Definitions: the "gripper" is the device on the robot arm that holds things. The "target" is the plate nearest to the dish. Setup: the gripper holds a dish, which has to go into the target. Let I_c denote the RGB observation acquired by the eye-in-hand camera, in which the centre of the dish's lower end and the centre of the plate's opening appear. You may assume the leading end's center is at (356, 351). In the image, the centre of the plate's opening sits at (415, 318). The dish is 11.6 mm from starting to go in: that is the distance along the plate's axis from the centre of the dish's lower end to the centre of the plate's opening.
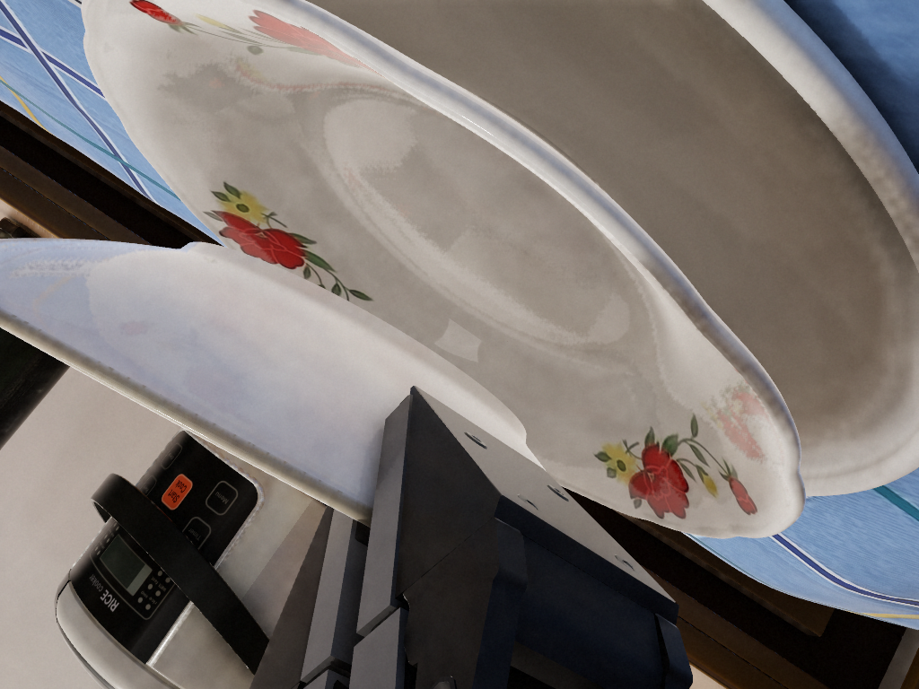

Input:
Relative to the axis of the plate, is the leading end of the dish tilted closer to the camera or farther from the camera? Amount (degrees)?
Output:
1 deg closer
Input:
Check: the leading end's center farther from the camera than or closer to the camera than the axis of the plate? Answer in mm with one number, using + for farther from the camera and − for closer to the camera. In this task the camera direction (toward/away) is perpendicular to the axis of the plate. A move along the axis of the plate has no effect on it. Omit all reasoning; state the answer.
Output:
15.9
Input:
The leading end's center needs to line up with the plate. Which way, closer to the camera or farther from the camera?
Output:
closer
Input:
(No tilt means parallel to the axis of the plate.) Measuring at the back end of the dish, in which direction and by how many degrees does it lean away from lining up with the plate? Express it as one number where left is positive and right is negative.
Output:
-7°
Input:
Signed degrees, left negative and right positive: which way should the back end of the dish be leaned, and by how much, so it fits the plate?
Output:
-7°
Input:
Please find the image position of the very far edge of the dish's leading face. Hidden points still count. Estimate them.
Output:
(344, 371)
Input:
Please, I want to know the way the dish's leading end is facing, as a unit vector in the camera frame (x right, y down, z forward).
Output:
[0.46, -0.86, 0.23]
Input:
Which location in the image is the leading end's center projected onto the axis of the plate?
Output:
(387, 357)
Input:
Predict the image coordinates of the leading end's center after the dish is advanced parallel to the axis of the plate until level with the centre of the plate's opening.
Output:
(383, 315)
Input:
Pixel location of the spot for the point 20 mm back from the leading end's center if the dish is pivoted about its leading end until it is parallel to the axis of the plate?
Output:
(307, 415)
